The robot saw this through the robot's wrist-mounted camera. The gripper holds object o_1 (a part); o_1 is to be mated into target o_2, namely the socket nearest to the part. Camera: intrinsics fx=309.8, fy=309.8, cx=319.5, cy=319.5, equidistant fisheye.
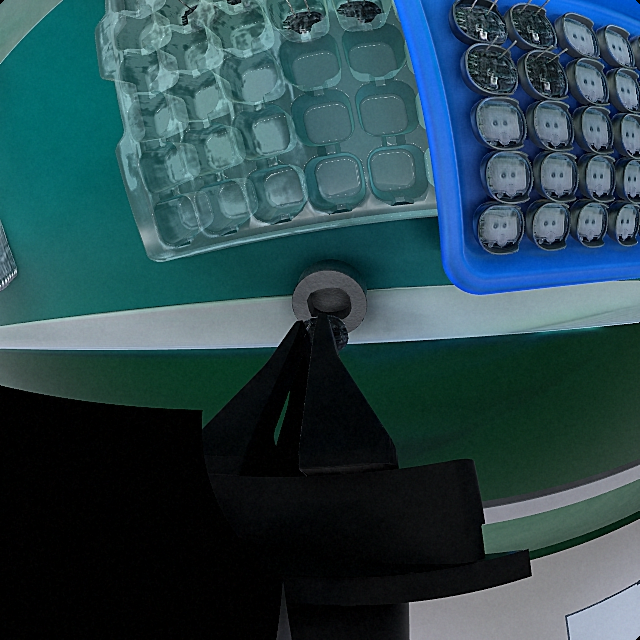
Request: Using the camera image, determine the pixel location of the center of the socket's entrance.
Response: [329, 305]

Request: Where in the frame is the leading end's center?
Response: [322, 335]

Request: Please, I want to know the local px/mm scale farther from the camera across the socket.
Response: 1.5

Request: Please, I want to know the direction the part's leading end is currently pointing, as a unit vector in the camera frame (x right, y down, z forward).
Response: [0.10, -0.40, 0.91]

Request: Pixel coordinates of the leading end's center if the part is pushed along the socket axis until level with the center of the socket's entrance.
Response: [330, 300]

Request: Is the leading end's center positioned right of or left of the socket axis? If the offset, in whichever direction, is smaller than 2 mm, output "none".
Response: none

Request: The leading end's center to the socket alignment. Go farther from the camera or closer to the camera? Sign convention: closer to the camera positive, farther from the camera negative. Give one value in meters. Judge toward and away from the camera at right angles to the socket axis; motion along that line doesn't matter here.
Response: -0.0035

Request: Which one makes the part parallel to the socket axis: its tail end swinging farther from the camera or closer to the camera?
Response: Farther

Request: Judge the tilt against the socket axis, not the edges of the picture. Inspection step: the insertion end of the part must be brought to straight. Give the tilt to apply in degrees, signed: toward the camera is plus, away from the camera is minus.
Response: 7°
